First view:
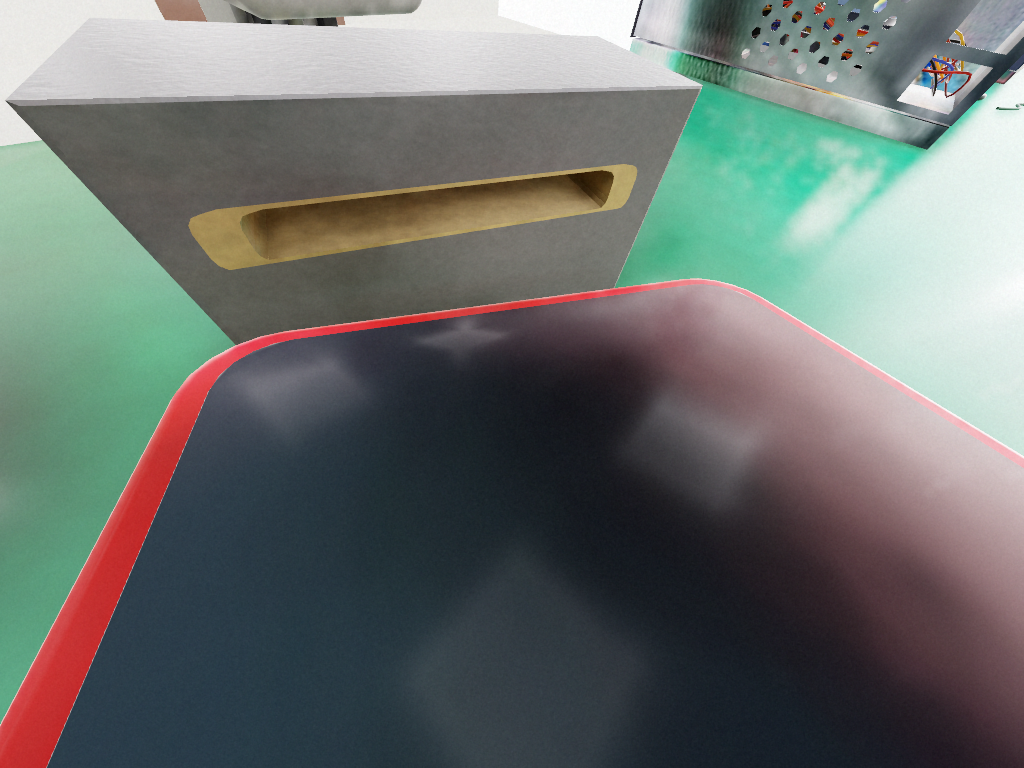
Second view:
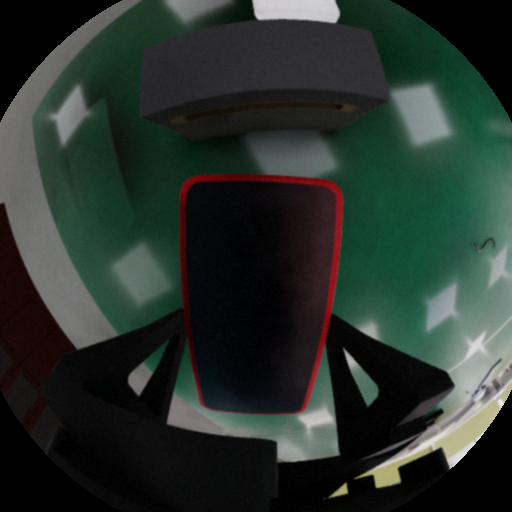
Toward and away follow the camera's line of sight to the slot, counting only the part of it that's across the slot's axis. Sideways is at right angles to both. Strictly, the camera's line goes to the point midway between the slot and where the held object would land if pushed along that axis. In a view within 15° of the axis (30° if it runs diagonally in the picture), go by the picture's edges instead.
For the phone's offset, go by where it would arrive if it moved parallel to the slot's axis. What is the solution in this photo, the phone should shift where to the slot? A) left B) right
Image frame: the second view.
B

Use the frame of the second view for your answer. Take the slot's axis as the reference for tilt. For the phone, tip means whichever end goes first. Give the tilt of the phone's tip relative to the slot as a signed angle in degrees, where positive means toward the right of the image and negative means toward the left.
+6°

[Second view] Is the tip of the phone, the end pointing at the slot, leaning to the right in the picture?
Yes

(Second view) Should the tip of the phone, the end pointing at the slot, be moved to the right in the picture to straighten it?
No

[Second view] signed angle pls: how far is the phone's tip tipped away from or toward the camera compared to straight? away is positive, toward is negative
+11°

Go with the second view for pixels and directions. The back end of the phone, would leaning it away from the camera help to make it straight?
Yes

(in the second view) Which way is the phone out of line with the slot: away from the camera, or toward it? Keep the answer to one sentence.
It is out of line toward the camera.
